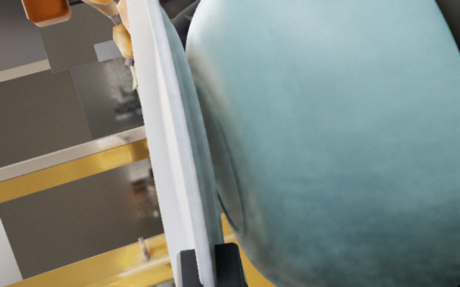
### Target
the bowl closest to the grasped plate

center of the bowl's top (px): (214, 159)
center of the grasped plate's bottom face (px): (191, 166)
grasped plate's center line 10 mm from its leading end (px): (168, 171)
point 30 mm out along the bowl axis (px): (148, 179)
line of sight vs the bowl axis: 81°
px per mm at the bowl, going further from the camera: 0.3
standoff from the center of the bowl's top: 0.0105 m
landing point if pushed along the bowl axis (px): (213, 159)
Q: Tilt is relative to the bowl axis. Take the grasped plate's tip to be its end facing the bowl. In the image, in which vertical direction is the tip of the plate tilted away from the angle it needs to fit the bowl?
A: Down
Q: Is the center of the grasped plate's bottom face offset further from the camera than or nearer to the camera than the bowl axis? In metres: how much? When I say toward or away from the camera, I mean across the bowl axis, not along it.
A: Can't tell exactly from this view: probably between 0.0010 m further and 0.0140 m further. I'd look again from closer, or from another side.
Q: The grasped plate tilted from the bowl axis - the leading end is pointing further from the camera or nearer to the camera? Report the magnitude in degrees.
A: 1° further
